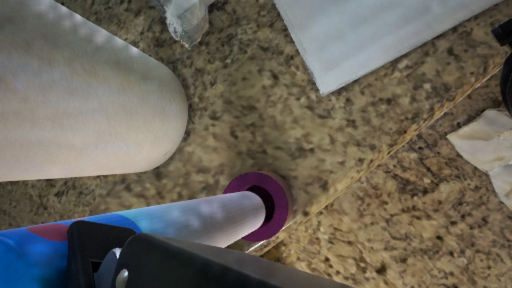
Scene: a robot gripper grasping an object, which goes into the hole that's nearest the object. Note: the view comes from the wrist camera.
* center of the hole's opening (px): x=253, y=206
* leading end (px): x=246, y=211
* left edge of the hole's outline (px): x=232, y=206
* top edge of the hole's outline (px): x=253, y=185
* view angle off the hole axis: 15 deg
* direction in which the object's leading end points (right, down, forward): [0.28, 0.06, 0.96]
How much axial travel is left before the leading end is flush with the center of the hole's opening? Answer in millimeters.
Hard to tell when looking along the axis: probably 11 to 45 mm. A look from the side would help.
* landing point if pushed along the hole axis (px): x=253, y=207
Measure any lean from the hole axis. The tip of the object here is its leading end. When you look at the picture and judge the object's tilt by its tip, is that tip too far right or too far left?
The tip is too far right.
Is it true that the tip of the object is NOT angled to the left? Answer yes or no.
yes
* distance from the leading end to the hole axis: 0.6 mm
